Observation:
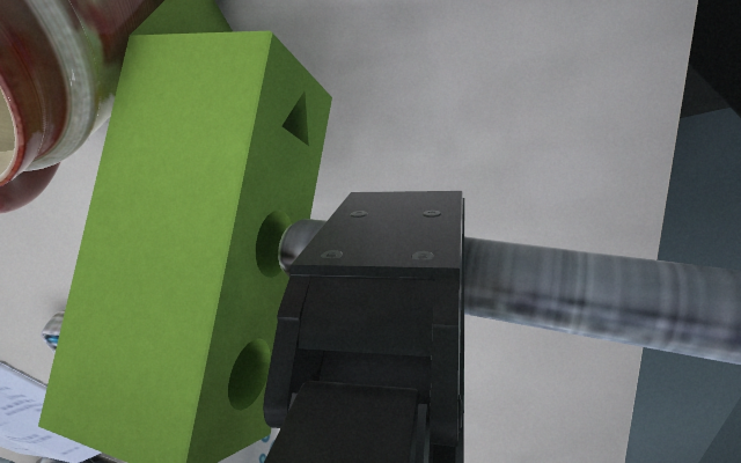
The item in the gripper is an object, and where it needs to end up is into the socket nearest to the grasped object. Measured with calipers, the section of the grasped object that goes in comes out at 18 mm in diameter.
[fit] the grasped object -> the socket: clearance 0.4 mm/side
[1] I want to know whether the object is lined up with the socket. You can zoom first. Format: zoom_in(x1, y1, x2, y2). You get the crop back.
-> zoom_in(140, 60, 500, 420)
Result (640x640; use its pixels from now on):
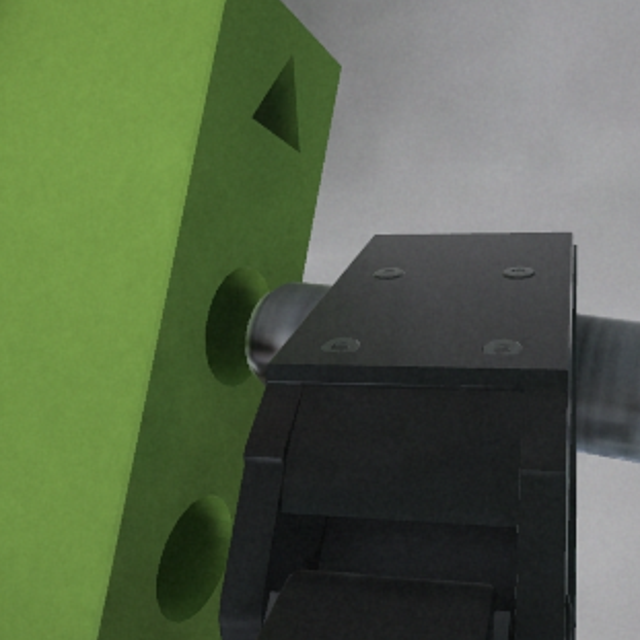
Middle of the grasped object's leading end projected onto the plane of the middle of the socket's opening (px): (229,328)
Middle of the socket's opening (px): (240,326)
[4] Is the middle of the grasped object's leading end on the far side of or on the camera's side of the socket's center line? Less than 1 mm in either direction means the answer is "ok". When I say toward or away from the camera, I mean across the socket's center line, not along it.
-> Camera's side
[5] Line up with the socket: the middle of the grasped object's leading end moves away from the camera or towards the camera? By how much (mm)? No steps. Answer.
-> 3.1 mm away
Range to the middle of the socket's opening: 12.5 cm
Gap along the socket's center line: 7.1 mm
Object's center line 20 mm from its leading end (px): (393,353)
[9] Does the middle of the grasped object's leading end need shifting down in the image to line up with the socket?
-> No
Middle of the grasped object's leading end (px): (269,335)
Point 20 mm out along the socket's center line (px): (357,344)
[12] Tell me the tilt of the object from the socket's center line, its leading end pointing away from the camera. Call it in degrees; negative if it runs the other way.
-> 0
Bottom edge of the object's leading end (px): (261,385)
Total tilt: 1°
